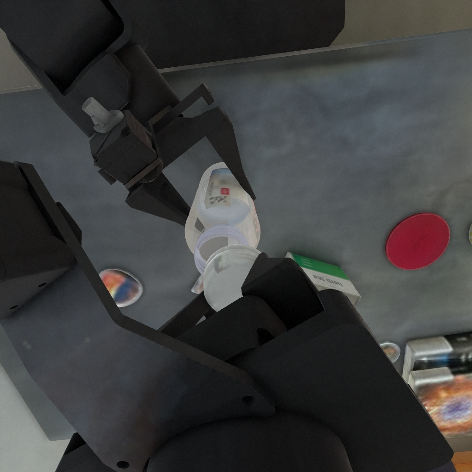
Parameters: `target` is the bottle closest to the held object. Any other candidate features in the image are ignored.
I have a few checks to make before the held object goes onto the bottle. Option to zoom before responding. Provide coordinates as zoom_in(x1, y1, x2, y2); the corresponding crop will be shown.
zoom_in(140, 170, 290, 320)
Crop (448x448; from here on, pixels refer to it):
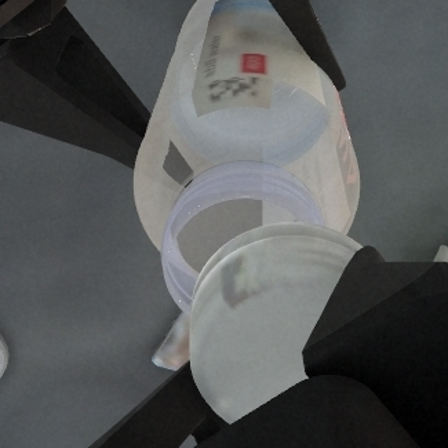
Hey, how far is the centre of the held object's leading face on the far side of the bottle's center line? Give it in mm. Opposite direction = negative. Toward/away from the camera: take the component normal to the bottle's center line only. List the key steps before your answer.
Leading end at (291, 308), bottle at (245, 268)
Gap along the axis ≈ 4.0 mm
Pushed straight on, it lands at (290, 298)
Its miss has a component of 30.8 px further from the camera
Scale that way ≈ 4.07 px/mm
Offset = 30.8 / 4.07 = 7.6 mm
=> +7.6
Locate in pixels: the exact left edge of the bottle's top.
(162, 270)
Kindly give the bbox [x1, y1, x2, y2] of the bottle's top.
[163, 194, 325, 336]
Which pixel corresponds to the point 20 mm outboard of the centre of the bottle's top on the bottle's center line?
(243, 319)
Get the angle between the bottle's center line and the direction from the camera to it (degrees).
29°
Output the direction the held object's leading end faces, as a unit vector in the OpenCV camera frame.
[-0.02, -0.41, 0.91]
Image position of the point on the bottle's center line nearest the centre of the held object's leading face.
(244, 277)
